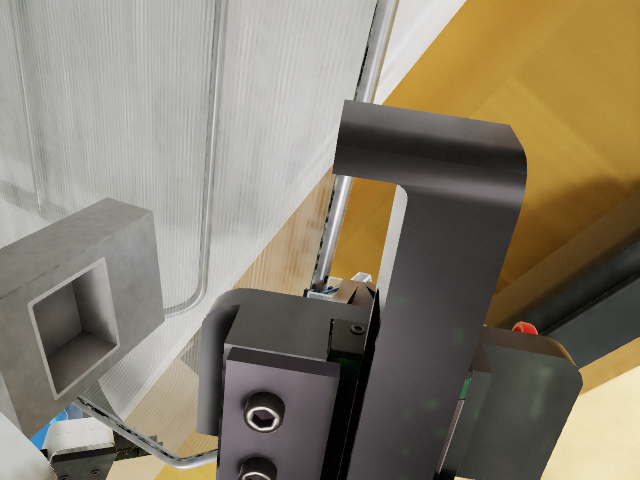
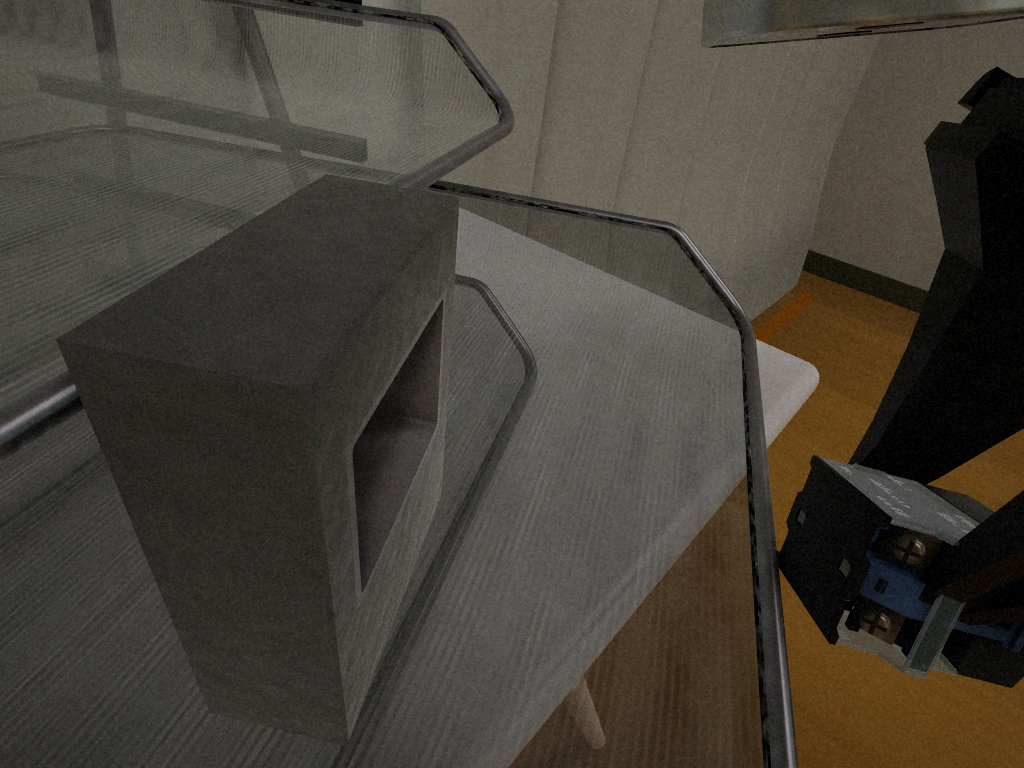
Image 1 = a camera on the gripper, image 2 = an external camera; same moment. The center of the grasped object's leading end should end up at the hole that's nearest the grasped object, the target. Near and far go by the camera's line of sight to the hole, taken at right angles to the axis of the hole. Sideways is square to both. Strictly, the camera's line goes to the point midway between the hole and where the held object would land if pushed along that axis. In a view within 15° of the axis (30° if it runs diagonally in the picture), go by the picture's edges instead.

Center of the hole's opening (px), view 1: (80, 327)
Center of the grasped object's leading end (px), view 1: (308, 323)
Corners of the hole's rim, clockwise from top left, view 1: (31, 305), (102, 261), (117, 344), (56, 395)
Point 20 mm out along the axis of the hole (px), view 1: (120, 344)
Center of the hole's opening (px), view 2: (406, 433)
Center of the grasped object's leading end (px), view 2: (820, 539)
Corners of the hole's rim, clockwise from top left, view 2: (443, 297), (437, 425), (361, 595), (352, 448)
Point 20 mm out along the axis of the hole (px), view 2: (518, 456)
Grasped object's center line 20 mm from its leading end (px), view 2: (912, 563)
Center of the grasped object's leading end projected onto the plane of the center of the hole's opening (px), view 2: (432, 459)
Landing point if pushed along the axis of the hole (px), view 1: (118, 258)
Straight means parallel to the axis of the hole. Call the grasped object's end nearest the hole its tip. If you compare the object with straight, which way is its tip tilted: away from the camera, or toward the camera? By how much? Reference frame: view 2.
Toward the camera, 3 degrees
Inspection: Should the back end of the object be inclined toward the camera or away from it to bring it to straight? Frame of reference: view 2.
The back end should be inclined 3° toward the camera.
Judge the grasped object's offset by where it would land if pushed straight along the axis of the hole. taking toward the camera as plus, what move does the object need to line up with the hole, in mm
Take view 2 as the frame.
+30 mm
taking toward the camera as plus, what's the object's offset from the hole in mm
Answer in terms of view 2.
-30 mm
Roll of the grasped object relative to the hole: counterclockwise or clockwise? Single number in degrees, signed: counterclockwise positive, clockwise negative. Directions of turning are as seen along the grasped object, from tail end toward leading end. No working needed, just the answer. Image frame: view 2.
-21
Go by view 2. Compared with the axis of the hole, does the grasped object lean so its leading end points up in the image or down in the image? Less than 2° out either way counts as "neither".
Up
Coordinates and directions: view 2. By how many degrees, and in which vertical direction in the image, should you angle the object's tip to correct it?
3° down
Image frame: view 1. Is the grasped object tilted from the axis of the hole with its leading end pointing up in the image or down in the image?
Down
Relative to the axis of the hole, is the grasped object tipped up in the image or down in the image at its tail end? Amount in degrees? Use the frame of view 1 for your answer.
Up, 3°
